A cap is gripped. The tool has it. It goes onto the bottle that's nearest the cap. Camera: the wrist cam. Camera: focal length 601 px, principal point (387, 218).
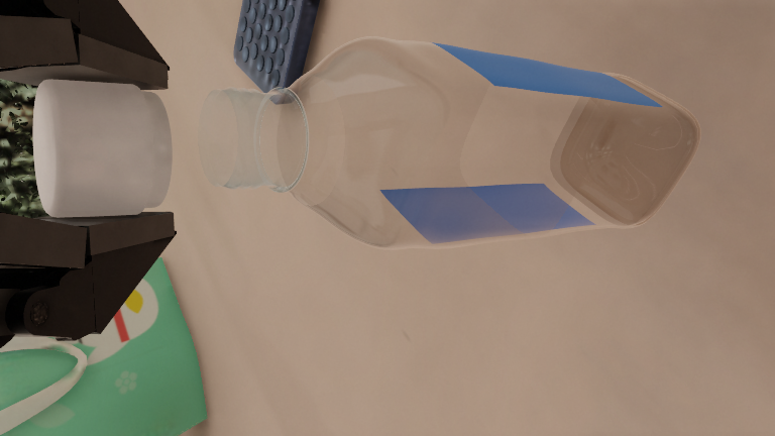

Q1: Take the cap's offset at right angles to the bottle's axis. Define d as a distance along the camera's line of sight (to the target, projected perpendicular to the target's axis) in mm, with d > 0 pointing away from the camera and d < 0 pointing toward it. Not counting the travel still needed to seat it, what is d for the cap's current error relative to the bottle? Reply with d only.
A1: 6.7
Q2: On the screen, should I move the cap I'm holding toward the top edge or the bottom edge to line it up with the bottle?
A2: top
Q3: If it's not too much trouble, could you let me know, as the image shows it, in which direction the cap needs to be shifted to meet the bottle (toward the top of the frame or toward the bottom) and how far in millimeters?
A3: Toward the top of the frame, 3.2 mm
